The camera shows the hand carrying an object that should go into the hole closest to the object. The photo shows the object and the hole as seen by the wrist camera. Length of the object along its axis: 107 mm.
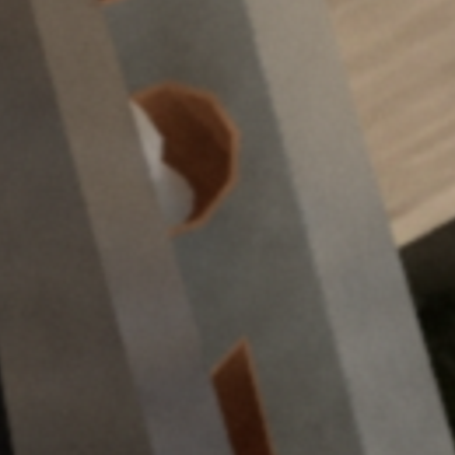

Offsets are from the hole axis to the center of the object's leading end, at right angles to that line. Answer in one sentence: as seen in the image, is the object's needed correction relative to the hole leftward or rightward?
Its needed correction is leftward.

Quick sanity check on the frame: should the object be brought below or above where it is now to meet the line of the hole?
Above

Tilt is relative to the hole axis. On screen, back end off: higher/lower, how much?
Lower, 6°

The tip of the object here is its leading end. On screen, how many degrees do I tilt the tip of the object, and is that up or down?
6°, down
